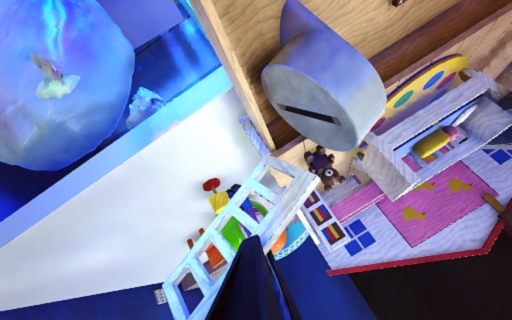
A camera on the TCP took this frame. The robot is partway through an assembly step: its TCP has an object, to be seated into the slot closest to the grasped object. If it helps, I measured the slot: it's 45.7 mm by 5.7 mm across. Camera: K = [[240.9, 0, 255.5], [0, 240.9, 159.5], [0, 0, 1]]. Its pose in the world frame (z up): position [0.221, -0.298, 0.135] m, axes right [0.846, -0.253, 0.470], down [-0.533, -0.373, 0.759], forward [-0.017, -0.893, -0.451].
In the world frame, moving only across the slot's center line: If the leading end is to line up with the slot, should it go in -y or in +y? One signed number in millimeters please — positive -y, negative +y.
-5.4
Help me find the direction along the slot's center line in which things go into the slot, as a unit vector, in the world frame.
[0.95, 0.00, -0.31]
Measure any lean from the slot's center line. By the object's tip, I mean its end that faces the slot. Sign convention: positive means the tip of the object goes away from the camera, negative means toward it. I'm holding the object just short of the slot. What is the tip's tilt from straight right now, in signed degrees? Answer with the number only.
3
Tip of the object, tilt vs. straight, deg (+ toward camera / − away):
-3°
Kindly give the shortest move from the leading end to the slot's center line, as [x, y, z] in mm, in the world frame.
[-4.2, 5.4, -12.7]
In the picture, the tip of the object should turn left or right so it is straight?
right
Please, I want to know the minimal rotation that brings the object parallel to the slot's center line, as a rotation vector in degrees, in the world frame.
[1, -3, 2]
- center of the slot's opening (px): (304, 113)
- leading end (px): (290, 165)
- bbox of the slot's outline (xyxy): [280, 104, 335, 123]
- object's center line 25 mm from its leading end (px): (265, 198)
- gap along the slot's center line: 31.2 mm
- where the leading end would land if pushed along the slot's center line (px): (322, 127)
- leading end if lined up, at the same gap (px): (272, 149)
